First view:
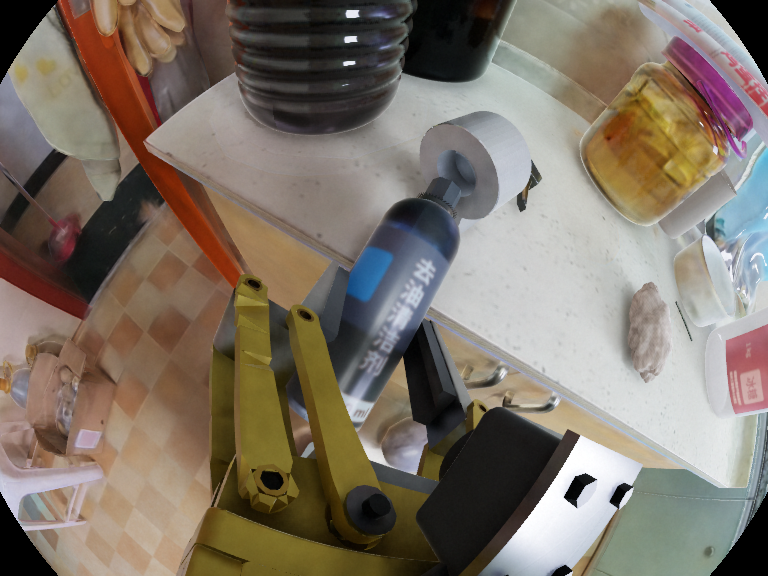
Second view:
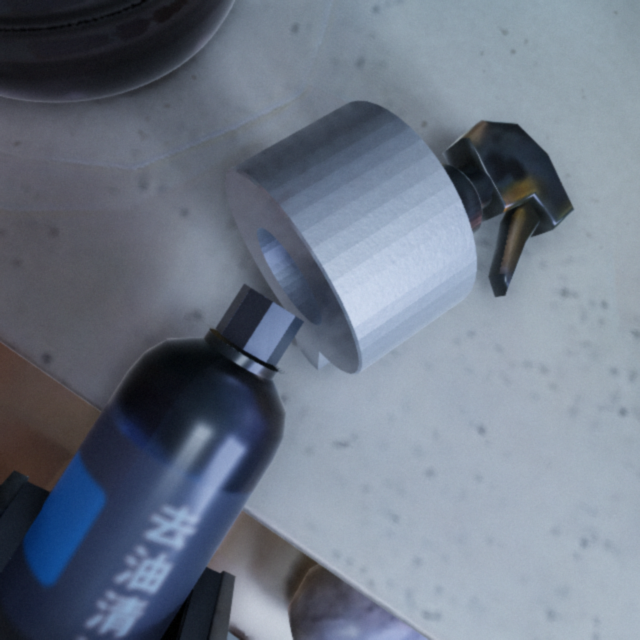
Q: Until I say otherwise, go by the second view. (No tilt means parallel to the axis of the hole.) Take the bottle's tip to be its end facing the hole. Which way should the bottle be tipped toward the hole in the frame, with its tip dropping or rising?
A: dropping

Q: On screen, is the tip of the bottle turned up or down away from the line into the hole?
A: up

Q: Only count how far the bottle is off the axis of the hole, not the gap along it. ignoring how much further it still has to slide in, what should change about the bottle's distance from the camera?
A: make it closer

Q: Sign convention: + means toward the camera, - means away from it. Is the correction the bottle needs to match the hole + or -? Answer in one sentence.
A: The correction is +.

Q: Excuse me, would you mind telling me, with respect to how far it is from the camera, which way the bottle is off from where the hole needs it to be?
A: Too far from the camera

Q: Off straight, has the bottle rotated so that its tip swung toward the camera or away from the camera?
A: Toward the camera

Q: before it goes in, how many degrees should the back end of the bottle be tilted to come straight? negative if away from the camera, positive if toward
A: +9.6°

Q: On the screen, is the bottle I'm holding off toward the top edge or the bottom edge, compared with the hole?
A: bottom
